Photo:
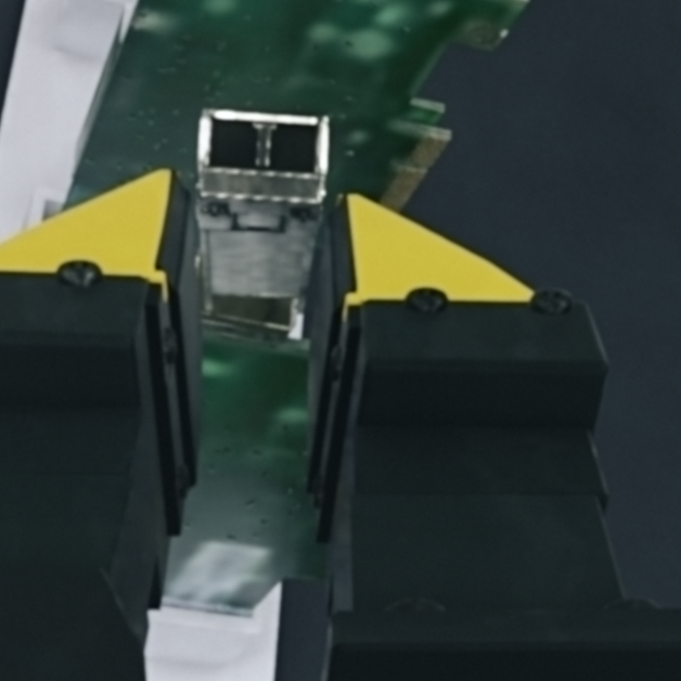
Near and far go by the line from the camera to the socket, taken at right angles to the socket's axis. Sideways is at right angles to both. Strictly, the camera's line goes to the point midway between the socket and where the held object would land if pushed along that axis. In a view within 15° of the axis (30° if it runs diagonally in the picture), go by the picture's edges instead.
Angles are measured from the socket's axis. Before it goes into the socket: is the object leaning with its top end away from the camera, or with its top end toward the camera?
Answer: toward

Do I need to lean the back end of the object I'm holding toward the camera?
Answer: No.

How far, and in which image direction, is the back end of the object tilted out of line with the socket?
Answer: 7.0° to the left

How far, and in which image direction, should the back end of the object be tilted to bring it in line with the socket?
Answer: 7.0° to the right

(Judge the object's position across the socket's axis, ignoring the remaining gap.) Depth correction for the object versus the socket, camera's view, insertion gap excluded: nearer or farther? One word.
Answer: farther

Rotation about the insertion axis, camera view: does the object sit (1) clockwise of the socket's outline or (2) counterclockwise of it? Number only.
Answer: 2

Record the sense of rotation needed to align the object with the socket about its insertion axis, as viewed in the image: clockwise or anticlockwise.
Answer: clockwise

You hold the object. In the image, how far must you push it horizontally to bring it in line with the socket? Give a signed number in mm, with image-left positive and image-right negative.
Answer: +1 mm

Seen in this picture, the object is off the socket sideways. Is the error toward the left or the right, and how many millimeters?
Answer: Toward the right, 1 mm

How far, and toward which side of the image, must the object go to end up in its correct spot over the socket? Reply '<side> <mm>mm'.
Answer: left 1mm
